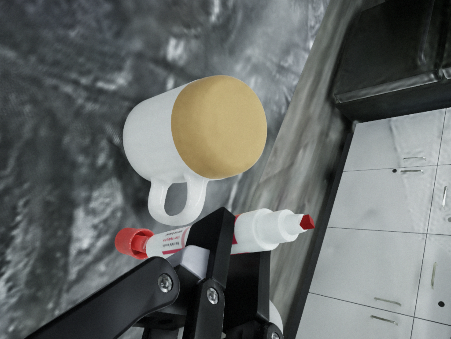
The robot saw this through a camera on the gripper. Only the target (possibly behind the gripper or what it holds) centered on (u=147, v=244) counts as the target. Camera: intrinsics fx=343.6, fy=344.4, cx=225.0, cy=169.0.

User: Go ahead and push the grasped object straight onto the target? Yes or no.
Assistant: No. Tilt the grasped object's back end 10 deg down in the image and 5 deg away from the camera, pivoting on its leading end. Shift the grasped object 5 mm toward the camera. Then push it straight on.
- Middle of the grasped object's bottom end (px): (158, 248)
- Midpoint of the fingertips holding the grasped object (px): (231, 235)
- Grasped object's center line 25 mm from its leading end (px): (180, 244)
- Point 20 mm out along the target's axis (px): (165, 248)
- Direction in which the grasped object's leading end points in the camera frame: [-0.63, 0.25, 0.74]
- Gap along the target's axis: 4 mm
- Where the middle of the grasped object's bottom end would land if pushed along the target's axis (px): (154, 247)
